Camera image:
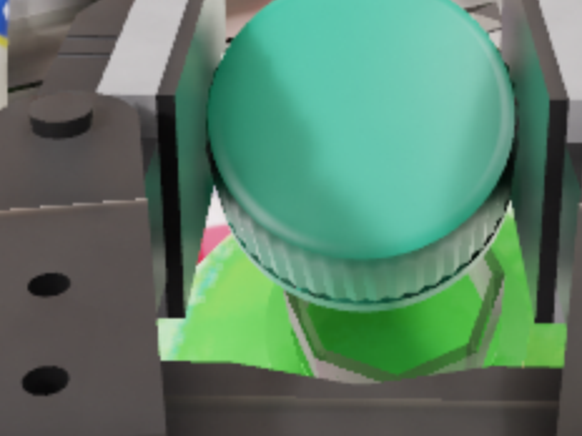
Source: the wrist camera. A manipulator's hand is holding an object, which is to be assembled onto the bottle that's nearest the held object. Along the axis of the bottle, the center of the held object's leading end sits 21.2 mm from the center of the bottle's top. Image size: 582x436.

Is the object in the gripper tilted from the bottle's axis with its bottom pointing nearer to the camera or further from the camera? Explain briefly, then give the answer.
Bottom at [364, 165]
10 mm back along its center line: [362, 131]
If it were straight, that would be at [360, 121]
The difference has a component of 9.9 px nearer to the camera
At about 8.83 px/mm, that's 9.9 / 8.83 = 1.1 mm
Its top leans asin(1.1 / 10) = 6° that way, so its bottom points further from the camera
Answer: Further
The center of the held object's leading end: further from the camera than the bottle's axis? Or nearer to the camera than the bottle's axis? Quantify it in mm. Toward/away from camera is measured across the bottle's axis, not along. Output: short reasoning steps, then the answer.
Bottom at [364, 165], bottle at [393, 277]
Gap along the axis ≈ 21.2 mm
Pushed straight on, it lands at [372, 245]
Its miss has a component of 33.1 px further from the camera
Scale that way ≈ 7.96 px/mm
Offset = 33.1 / 7.96 = 4.2 mm
Answer: Further, 4.2 mm
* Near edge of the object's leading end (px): [375, 311]
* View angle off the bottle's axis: 22°
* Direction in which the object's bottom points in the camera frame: [0.05, 0.44, 0.90]
